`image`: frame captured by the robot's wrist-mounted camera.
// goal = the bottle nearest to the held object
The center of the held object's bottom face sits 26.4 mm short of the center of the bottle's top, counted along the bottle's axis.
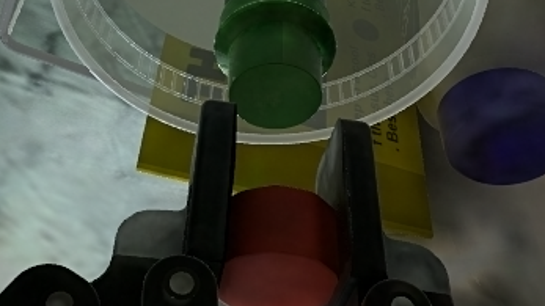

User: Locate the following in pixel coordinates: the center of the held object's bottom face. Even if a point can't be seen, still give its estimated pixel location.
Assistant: (276, 221)
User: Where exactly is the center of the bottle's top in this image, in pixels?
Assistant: (275, 97)
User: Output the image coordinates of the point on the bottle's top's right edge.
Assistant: (323, 98)
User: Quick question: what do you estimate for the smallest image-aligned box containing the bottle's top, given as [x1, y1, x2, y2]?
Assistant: [227, 63, 322, 129]
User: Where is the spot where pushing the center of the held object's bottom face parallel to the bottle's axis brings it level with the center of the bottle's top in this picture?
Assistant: (276, 121)
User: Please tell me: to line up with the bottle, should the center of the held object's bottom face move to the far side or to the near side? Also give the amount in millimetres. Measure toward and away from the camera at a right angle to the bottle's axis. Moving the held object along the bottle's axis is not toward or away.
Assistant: 7 mm to the near side
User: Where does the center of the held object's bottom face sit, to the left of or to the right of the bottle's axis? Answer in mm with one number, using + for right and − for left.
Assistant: 0
